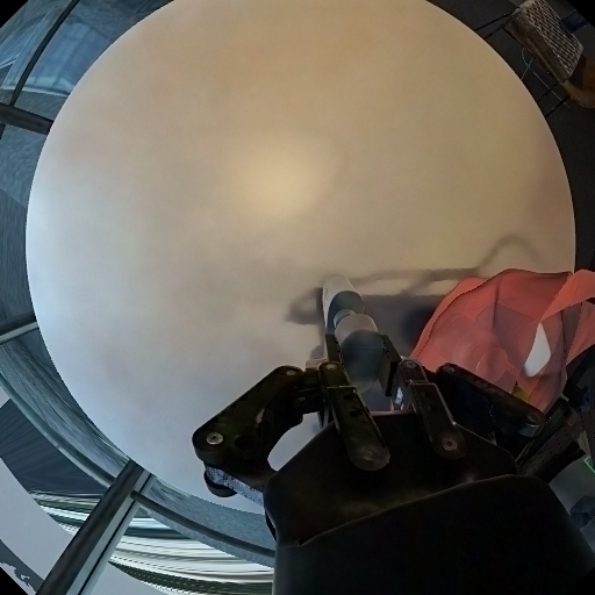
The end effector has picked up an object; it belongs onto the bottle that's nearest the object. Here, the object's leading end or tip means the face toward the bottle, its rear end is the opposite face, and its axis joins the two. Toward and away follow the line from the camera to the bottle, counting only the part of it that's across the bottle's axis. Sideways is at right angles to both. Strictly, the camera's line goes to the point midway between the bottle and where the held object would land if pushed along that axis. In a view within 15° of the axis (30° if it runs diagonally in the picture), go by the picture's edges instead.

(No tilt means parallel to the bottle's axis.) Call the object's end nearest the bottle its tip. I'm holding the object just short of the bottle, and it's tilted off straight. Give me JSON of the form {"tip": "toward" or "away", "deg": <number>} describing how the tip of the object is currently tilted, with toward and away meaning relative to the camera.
{"tip": "toward", "deg": 9}
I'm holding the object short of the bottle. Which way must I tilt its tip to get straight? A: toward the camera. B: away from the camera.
B
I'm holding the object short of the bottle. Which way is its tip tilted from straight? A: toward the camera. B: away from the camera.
A
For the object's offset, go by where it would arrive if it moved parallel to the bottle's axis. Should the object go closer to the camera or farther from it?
Closer
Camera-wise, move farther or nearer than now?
Nearer
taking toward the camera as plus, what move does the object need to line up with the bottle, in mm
+5.9 mm
